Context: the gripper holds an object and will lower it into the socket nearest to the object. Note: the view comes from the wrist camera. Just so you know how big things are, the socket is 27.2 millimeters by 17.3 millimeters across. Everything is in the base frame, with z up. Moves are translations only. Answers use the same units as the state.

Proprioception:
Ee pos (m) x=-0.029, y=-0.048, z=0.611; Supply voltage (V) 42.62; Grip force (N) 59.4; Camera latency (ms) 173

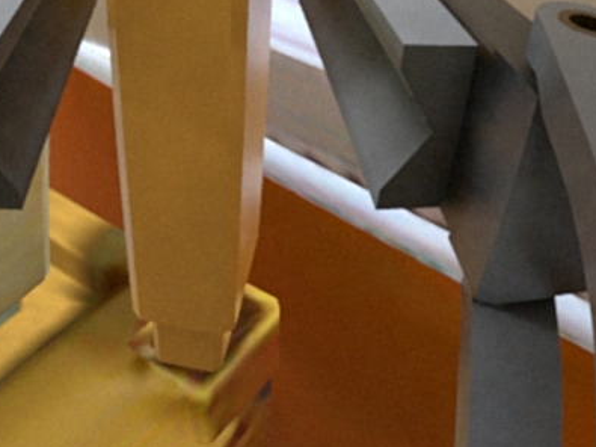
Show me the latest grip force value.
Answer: 59.4 N

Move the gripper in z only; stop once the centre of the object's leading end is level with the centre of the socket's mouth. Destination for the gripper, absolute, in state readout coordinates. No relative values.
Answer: x=-0.029, y=-0.048, z=0.605
